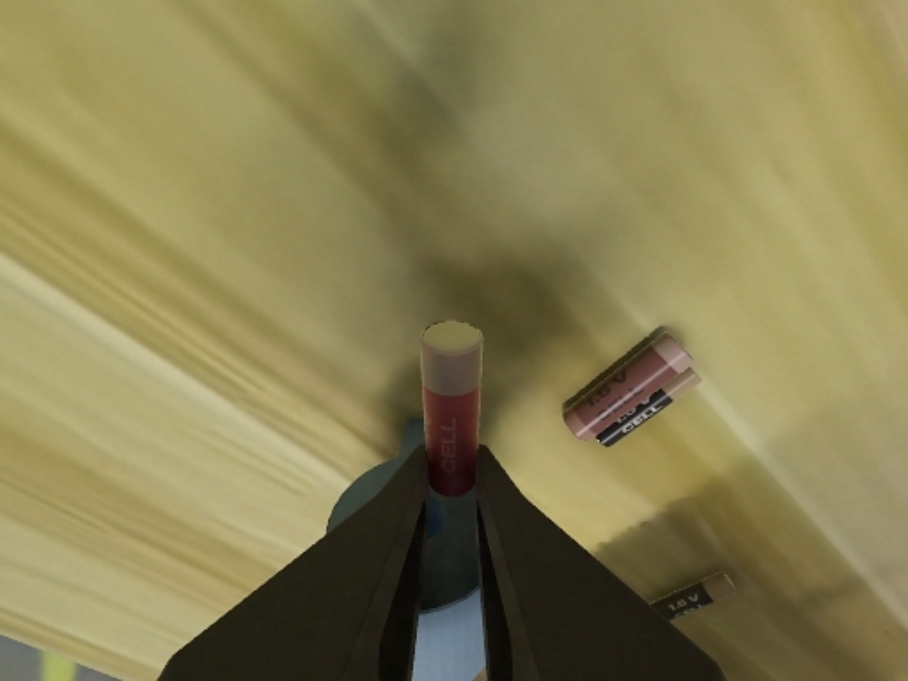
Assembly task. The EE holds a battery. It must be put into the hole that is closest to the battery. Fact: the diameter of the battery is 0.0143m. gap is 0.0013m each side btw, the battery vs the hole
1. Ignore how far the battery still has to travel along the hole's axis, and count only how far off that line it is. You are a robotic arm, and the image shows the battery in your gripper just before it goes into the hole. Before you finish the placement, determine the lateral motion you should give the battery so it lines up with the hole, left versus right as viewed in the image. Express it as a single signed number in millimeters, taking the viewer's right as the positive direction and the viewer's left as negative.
-10.5 mm

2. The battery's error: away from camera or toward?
Away from the camera.

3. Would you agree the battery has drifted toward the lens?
No

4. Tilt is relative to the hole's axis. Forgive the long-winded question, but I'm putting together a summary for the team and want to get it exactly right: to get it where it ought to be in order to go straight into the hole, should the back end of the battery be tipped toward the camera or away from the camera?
Away

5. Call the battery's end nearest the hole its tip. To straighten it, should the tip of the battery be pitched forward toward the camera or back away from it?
The tip should be pitched forward toward the camera.
